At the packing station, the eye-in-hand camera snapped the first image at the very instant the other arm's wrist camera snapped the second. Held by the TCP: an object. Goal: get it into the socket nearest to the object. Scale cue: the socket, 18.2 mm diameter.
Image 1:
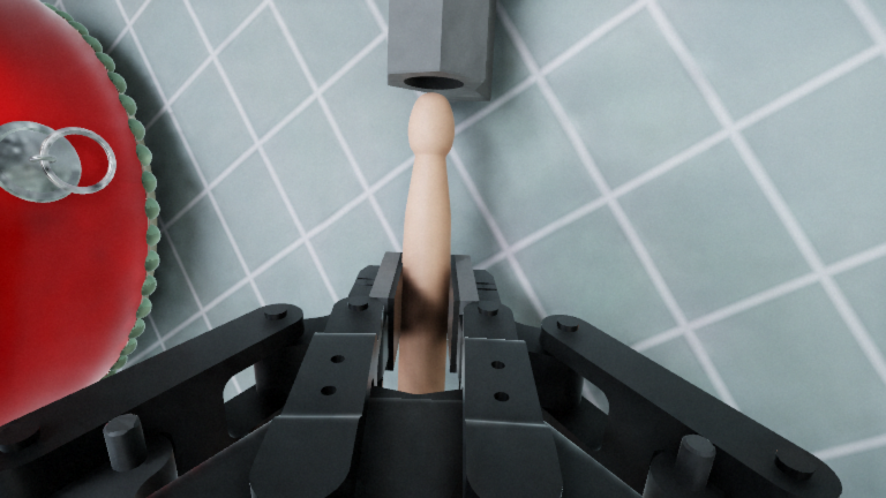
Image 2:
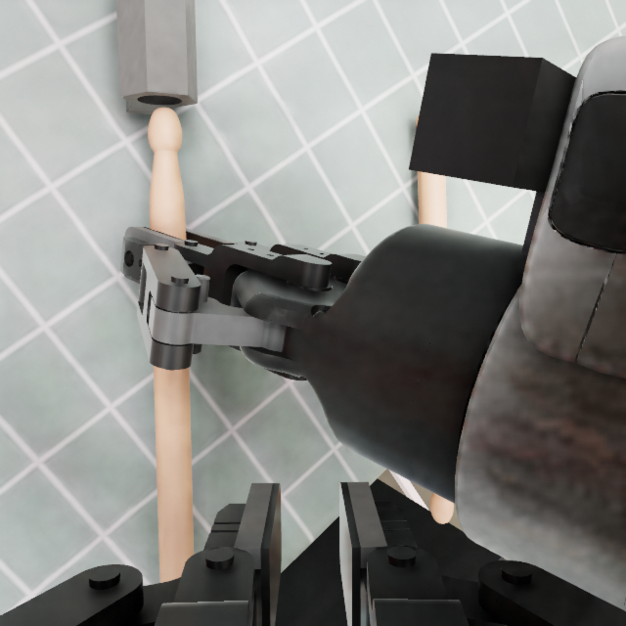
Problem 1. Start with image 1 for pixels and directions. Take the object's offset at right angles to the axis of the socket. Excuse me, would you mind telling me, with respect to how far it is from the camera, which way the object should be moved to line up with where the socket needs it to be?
Farther from the camera
